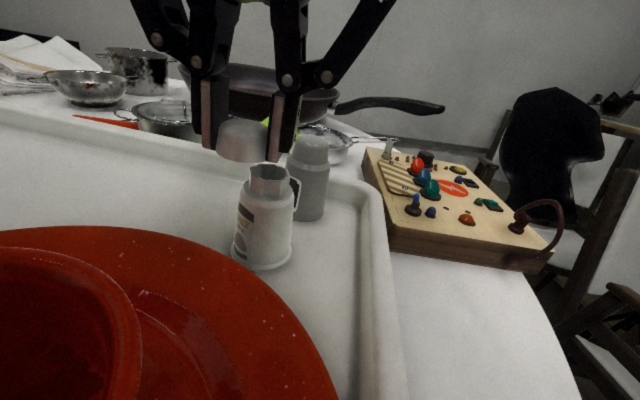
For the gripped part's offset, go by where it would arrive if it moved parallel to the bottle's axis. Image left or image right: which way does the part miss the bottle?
Image left

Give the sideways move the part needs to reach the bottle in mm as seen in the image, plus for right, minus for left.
+16.1 mm

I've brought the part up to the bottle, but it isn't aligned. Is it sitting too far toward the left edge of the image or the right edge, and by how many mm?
The left edge, 16.1 mm

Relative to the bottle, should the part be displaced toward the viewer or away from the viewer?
Away from the viewer

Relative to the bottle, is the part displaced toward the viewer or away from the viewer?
Toward the viewer

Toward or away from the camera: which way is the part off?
Toward the camera
